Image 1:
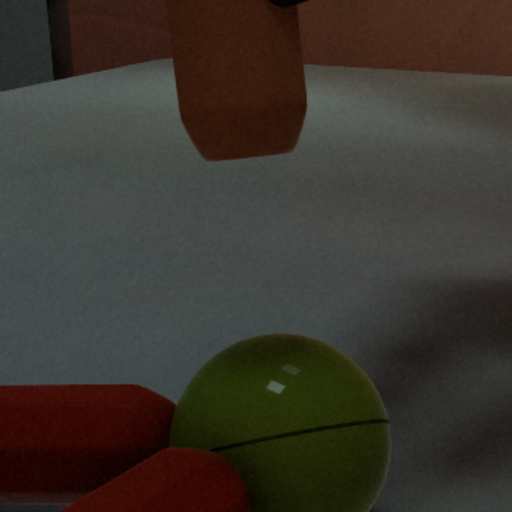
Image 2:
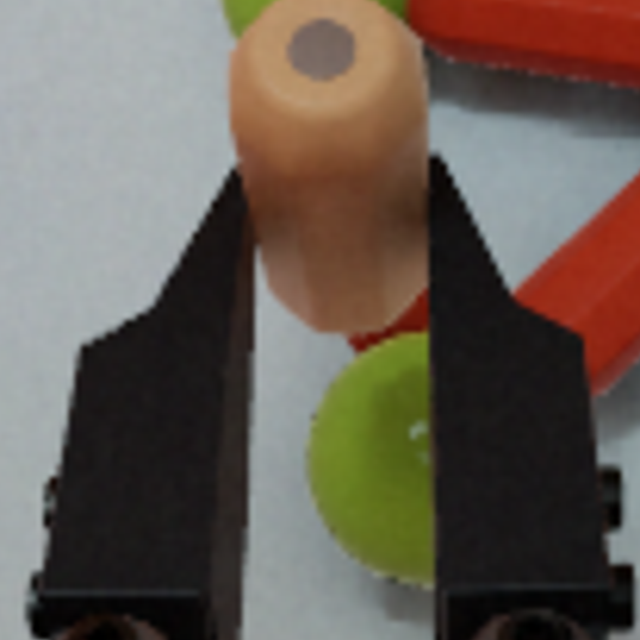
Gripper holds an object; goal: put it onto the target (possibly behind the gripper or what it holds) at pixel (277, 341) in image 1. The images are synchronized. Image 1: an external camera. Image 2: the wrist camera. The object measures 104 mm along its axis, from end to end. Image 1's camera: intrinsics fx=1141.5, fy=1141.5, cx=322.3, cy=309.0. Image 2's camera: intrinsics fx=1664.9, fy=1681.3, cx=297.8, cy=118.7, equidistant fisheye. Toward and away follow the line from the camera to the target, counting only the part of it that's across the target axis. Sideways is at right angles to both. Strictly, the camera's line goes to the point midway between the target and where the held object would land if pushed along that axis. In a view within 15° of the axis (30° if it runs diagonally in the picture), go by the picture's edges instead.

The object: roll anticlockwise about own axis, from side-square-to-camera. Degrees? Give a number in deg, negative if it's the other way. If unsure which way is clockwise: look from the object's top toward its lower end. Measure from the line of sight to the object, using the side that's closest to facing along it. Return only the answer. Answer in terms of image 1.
0
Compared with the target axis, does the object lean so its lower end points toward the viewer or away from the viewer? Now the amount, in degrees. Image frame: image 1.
12° toward
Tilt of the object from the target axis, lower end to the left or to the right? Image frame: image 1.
Right
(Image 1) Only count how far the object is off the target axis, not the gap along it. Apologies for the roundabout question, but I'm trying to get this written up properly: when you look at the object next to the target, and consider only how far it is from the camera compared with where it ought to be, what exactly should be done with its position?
Move it farther from the camera
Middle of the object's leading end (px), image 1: (270, 341)
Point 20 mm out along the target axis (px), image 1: (273, 213)
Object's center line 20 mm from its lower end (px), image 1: (255, 203)
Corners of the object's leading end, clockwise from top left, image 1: (202, 338), (336, 323), (347, 345), (196, 363)
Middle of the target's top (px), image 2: (405, 411)
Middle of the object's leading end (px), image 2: (359, 359)
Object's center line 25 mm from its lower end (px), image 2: (349, 284)
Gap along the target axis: 3.1 mm
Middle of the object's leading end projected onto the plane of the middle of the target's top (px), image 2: (364, 369)
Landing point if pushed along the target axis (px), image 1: (271, 361)
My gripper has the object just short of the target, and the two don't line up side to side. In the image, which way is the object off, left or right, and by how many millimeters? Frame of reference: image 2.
Left, 1.7 mm
